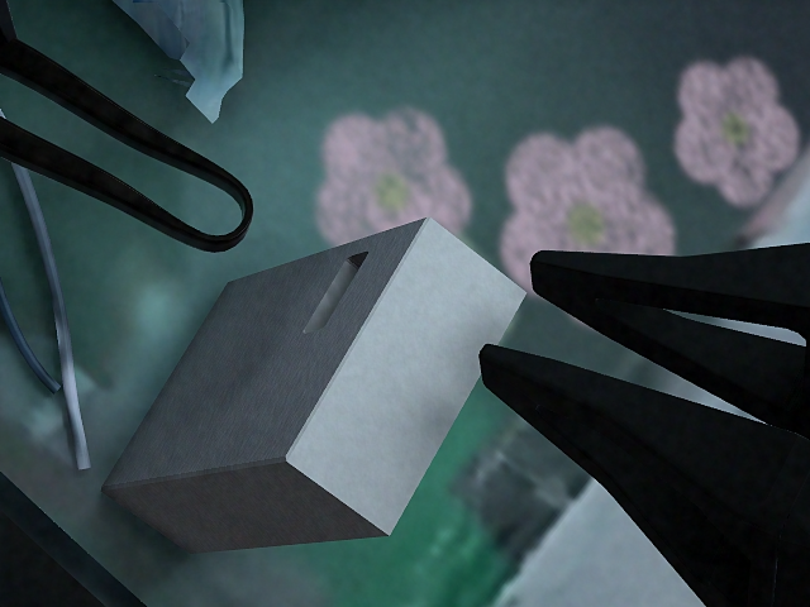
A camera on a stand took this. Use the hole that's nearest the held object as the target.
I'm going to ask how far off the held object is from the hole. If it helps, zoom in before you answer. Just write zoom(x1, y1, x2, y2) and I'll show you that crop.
zoom(0, 0, 470, 470)
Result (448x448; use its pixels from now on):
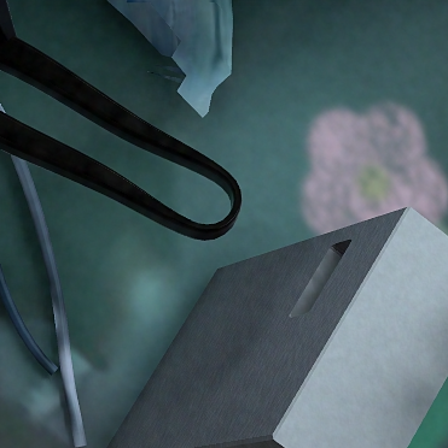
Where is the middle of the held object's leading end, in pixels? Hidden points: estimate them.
(236, 219)
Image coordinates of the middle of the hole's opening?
(320, 278)
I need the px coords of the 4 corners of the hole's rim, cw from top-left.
(331, 244), (353, 237), (308, 312), (287, 318)
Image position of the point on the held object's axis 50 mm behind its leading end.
(42, 113)
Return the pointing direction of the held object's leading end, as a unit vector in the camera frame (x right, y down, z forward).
[0.88, 0.48, 0.01]
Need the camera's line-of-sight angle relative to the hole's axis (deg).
73.3°
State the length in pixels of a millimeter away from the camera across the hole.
1.2
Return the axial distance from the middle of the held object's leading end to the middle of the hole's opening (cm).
2.43 cm
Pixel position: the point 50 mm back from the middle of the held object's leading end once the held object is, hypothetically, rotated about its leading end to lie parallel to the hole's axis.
(60, 86)
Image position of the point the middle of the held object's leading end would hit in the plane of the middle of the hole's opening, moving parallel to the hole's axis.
(317, 281)
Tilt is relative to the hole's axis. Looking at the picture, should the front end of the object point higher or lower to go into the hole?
lower
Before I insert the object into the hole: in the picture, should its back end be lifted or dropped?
Lifted
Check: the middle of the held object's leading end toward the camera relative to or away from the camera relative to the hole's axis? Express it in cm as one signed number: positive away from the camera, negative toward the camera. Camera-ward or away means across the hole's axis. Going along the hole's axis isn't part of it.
0.01
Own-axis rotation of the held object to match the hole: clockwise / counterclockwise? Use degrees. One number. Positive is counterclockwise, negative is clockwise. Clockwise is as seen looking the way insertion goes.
2.2
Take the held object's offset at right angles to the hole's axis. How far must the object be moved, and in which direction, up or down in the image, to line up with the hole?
0.8 mm up
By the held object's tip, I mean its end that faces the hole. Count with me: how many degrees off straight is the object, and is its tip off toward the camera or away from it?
17.6 degrees, toward the camera.
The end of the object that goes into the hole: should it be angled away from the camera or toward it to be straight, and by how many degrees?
Away from the camera, 17.6°
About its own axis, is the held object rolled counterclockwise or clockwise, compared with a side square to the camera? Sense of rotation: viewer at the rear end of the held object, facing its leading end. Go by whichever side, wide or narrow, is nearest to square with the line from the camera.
counterclockwise
